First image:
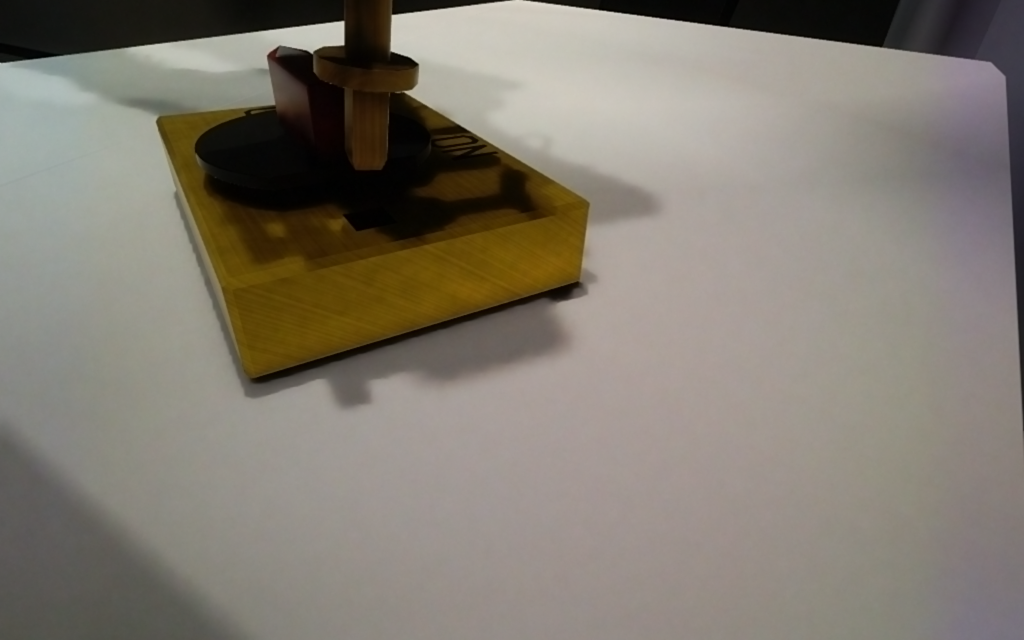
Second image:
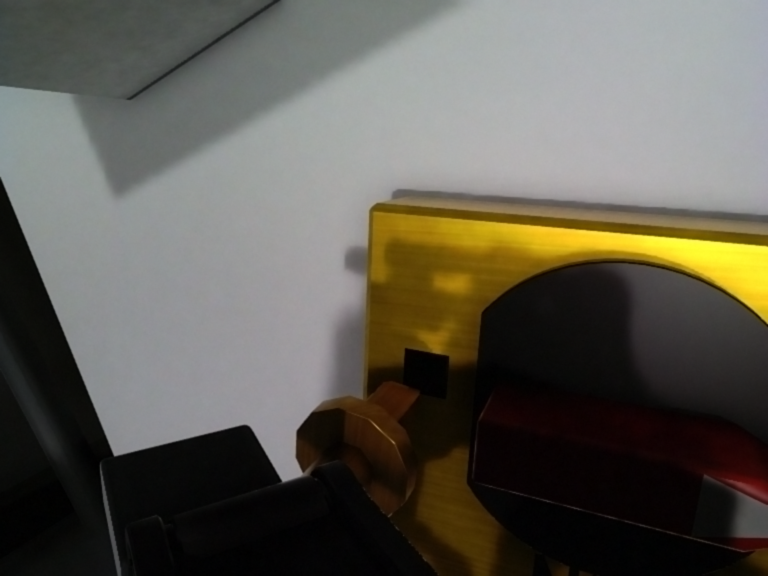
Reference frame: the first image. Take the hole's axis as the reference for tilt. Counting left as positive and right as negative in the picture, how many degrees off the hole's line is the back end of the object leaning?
-6°

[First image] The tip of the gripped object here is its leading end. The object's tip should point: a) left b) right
b

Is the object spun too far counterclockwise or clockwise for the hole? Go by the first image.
Clockwise
